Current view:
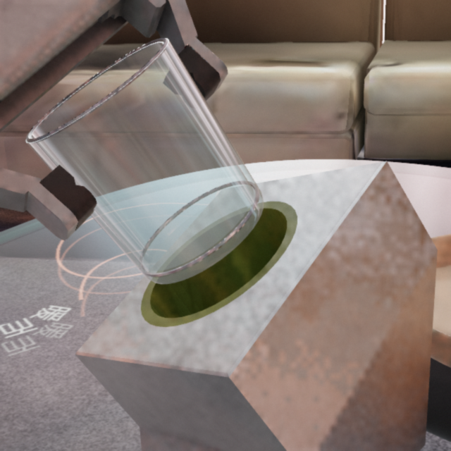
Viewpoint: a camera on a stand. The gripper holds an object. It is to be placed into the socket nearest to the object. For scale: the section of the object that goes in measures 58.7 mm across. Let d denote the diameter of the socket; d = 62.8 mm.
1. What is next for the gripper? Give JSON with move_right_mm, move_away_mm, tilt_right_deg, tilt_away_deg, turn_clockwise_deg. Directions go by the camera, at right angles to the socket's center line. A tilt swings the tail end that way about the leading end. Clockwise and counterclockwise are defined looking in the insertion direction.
{"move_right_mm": -1.7, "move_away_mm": -5.4, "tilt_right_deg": 0, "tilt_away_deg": 0, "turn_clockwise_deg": 0}
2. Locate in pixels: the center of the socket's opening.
[216, 260]
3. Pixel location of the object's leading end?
[204, 236]
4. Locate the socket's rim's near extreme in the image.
[238, 289]
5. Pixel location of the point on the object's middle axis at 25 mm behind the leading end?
[168, 186]
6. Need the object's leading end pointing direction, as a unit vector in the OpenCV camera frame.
[0.54, 0.75, 0.38]
